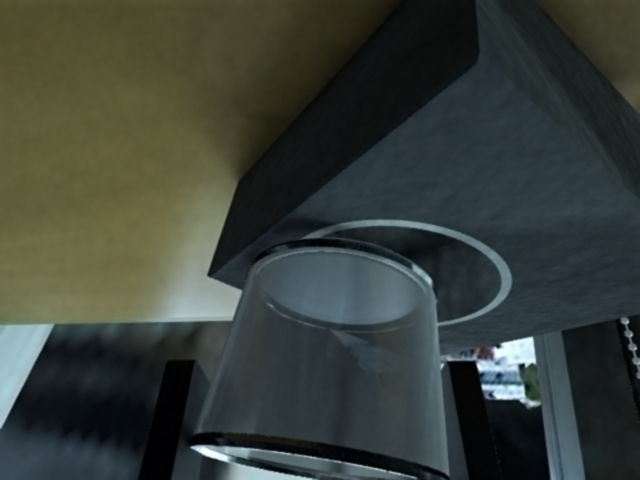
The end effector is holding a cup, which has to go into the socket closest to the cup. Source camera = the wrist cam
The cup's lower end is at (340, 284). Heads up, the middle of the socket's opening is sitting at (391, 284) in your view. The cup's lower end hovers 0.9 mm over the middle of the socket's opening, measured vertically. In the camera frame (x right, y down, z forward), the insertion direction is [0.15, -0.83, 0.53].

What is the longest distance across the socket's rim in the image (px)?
210
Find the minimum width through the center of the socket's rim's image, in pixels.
97
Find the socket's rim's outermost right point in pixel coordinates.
(496, 296)
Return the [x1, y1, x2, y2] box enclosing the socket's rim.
[292, 225, 501, 324]
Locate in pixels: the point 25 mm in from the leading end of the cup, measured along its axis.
(330, 364)
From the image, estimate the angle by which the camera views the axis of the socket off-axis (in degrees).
63
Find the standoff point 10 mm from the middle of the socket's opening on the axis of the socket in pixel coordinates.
(389, 315)
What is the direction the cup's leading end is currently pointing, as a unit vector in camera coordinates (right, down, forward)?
[0.14, -0.83, 0.54]
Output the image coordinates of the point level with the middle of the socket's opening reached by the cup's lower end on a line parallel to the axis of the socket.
(341, 282)
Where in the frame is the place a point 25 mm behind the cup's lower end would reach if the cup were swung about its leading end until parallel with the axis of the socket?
(329, 364)
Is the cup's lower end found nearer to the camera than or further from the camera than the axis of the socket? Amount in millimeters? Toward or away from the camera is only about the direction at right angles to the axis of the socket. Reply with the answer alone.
2 mm further
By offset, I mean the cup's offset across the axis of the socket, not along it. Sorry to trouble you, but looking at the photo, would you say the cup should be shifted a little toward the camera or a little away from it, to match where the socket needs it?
toward
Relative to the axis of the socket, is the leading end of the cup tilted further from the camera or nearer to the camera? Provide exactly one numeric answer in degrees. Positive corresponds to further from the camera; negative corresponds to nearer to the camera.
0
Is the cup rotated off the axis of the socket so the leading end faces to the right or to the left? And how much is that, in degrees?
0 degrees
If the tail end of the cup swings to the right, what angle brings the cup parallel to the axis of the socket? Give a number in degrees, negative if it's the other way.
0
